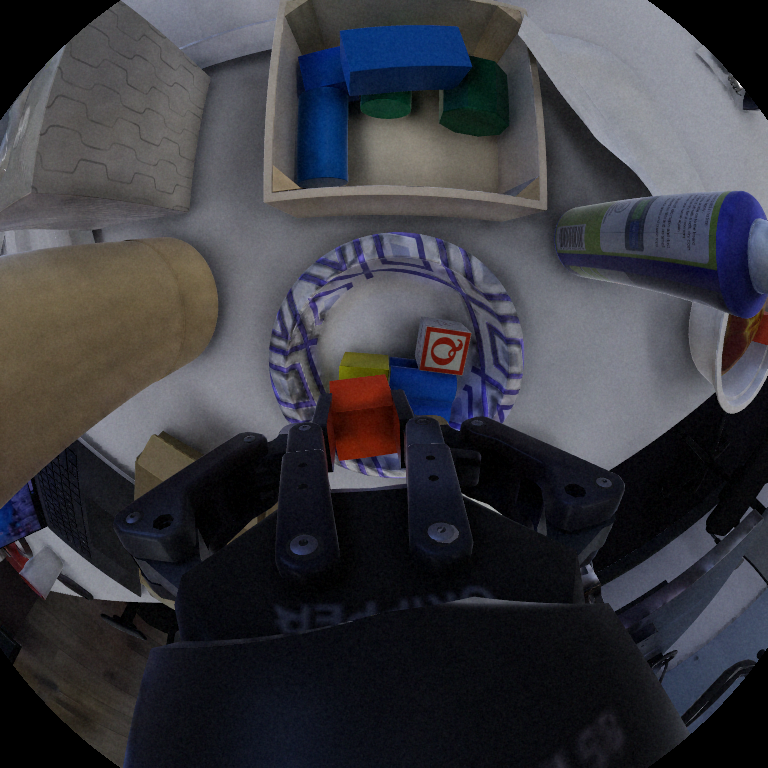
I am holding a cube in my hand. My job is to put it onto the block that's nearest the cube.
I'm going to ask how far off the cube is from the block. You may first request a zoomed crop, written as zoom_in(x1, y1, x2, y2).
zoom_in(280, 300, 420, 440)
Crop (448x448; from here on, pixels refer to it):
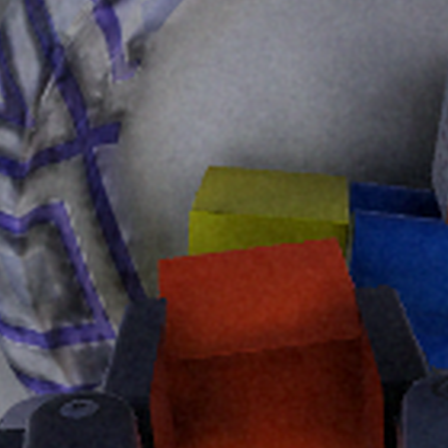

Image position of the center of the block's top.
[264, 290]

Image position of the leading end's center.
[255, 323]

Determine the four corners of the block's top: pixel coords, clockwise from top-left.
[188, 209], [350, 222], [336, 365], [183, 354]

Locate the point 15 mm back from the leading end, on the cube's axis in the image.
[264, 375]

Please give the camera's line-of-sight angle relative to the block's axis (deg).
24 deg

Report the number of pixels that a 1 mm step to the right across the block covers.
5.4

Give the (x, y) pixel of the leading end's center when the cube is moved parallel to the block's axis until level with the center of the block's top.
[262, 276]

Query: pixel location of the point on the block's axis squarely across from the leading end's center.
[258, 337]

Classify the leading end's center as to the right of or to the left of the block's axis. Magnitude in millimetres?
Left, 0.7 mm

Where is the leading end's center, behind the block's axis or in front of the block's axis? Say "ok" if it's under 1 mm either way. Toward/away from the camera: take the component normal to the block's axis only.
In front

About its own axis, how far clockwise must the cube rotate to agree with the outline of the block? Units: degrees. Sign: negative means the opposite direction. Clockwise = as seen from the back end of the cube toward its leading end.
8

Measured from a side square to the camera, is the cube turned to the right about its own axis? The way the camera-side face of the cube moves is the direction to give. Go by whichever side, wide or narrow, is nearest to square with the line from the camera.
Yes

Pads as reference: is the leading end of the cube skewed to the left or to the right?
Left

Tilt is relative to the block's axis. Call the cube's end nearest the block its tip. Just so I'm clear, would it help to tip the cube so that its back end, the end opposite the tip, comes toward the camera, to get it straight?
Yes

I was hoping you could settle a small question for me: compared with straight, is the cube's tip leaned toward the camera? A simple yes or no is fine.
Yes

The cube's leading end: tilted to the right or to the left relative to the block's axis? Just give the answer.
Left

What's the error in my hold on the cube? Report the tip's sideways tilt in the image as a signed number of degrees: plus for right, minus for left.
-10°
